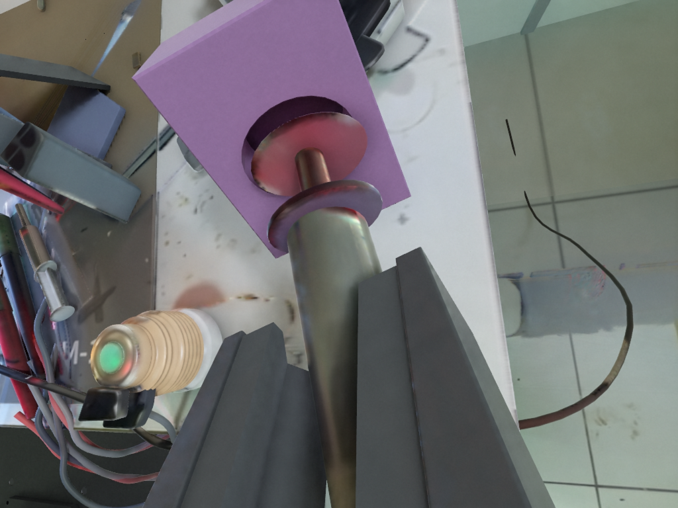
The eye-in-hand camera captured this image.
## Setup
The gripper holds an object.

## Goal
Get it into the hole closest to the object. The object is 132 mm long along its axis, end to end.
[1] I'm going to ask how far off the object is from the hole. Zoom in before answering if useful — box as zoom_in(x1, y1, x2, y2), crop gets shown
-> zoom_in(120, 50, 490, 420)
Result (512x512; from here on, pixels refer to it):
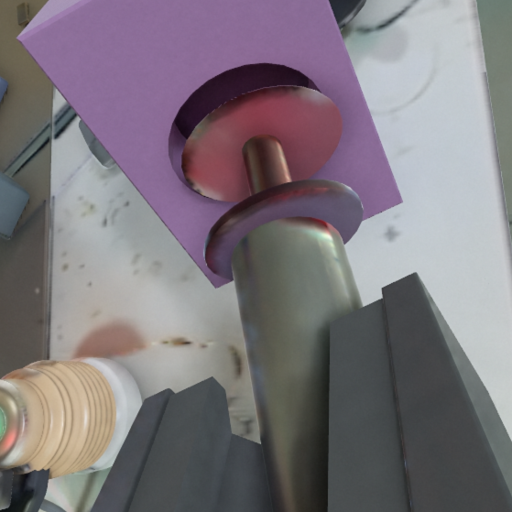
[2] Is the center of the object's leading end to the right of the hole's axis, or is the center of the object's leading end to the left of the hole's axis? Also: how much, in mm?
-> 2 mm right
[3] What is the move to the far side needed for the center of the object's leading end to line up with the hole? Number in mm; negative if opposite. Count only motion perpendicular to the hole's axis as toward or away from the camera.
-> 0
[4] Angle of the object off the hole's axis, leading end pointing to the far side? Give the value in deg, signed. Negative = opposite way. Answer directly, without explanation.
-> -16.3
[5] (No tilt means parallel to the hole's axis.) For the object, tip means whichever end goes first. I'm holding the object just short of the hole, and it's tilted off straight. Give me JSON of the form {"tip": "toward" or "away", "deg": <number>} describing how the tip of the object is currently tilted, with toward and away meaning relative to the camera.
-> {"tip": "toward", "deg": 16.3}
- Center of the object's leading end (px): (260, 142)
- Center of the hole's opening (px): (248, 138)
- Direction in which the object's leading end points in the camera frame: [-0.21, -0.82, 0.53]
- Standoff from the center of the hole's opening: 4 mm
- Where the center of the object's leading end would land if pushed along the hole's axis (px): (258, 134)
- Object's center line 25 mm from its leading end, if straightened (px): (275, 208)
